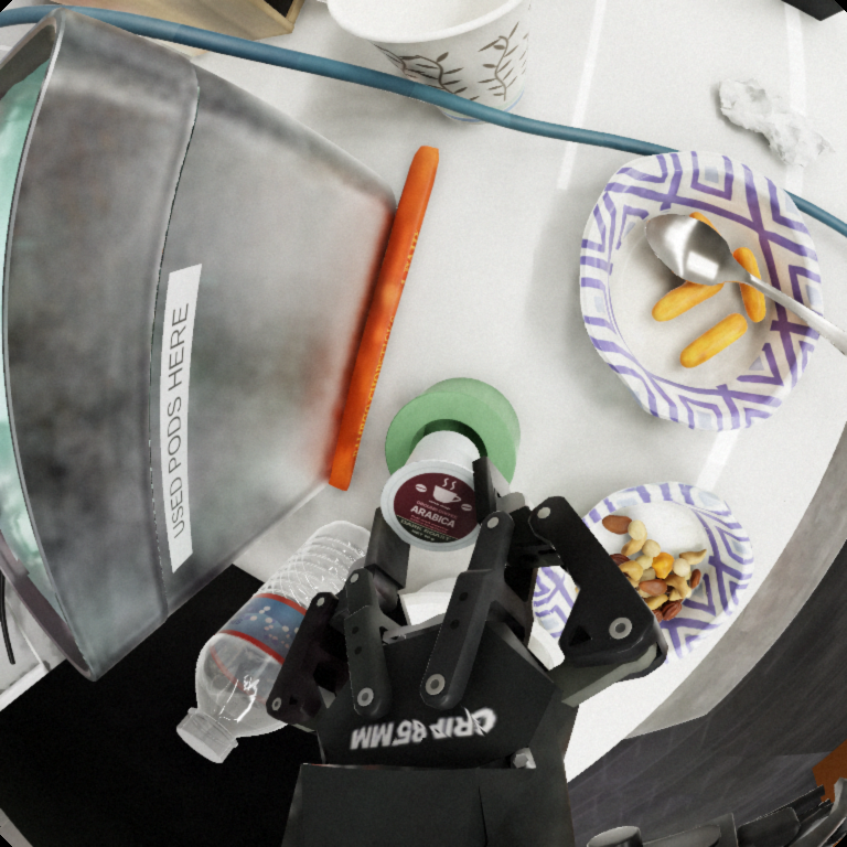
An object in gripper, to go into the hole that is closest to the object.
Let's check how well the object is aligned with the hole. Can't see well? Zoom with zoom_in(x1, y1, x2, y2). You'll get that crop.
zoom_in(360, 350, 540, 530)
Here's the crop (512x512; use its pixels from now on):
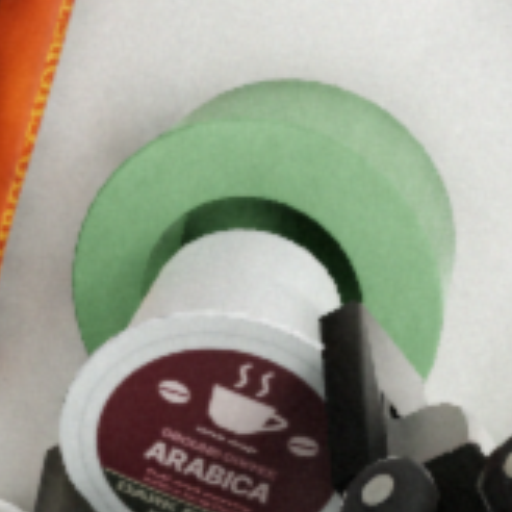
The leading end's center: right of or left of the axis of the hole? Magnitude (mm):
0 mm
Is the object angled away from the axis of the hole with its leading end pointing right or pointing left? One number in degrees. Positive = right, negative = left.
-8.2
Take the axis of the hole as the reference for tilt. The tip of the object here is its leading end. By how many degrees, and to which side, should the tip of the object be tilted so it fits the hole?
8.2° to the right
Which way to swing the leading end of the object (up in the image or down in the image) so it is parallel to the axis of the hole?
down
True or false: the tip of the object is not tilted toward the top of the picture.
False
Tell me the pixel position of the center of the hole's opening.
[250, 306]
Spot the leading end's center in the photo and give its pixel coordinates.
[246, 313]
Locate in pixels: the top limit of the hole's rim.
[252, 196]
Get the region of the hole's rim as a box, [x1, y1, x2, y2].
[141, 196, 363, 408]
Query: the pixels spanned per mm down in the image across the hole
4.9
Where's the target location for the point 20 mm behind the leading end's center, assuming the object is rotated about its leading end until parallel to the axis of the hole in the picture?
[219, 354]
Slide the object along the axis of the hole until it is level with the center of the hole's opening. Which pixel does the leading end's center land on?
[250, 306]
